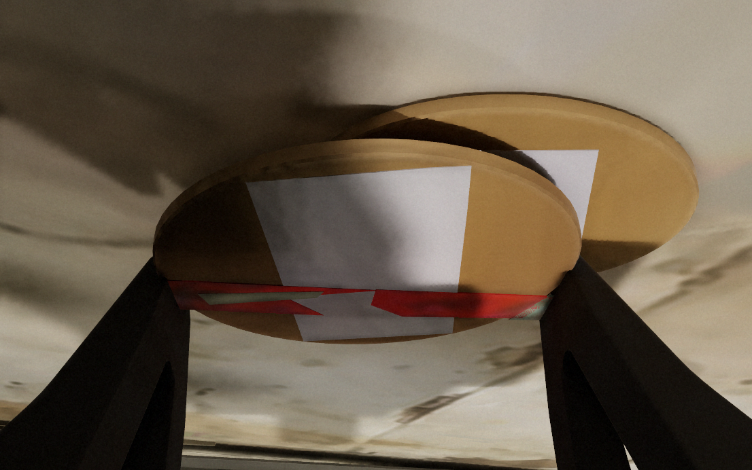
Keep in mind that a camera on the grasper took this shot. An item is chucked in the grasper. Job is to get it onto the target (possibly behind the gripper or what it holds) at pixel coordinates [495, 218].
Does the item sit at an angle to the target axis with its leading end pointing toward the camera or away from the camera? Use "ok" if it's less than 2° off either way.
Away
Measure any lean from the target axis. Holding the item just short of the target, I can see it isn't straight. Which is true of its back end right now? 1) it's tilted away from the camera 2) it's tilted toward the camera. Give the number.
2
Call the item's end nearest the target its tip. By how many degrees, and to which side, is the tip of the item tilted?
5.1° to the left
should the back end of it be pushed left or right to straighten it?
left
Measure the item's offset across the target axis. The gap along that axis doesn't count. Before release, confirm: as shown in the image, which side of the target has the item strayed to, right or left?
Left
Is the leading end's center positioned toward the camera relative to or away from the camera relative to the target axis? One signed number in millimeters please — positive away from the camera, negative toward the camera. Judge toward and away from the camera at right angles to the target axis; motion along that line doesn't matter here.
-4.2
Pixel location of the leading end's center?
(372, 258)
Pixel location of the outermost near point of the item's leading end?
(354, 139)
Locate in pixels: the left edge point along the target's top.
(300, 213)
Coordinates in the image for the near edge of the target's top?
(515, 109)
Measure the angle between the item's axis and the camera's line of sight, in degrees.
63.5°
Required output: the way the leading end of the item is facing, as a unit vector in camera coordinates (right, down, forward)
[-0.07, -0.90, 0.43]
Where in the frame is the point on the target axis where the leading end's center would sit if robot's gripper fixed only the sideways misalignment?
(496, 272)
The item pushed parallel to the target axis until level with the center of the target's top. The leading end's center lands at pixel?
(375, 202)
